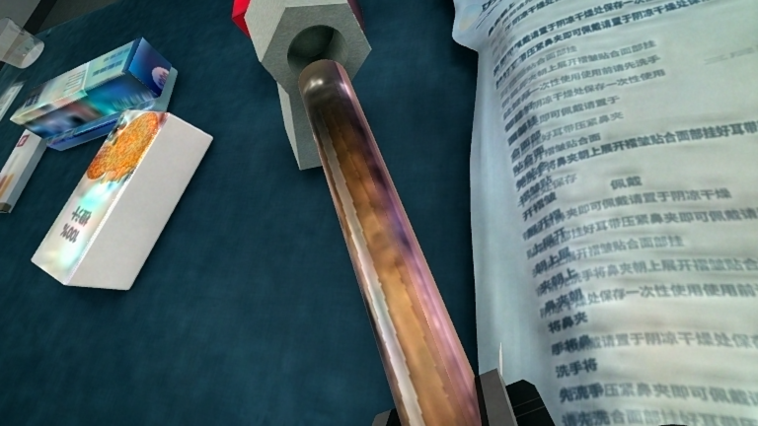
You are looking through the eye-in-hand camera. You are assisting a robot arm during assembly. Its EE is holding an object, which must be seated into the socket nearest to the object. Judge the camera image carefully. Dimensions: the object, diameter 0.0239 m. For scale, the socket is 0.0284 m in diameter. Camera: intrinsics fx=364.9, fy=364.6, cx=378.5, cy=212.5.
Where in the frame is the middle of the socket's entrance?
(318, 56)
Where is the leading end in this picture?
(322, 80)
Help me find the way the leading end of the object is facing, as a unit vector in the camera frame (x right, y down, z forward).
[-0.30, -0.81, 0.51]
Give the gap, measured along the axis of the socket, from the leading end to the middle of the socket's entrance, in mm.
2 mm
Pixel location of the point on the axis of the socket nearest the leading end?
(319, 58)
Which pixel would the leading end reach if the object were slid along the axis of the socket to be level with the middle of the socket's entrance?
(321, 77)
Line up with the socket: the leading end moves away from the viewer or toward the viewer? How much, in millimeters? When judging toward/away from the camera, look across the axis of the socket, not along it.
toward, 11 mm
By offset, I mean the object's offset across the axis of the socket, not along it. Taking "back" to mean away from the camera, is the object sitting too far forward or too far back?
too far back
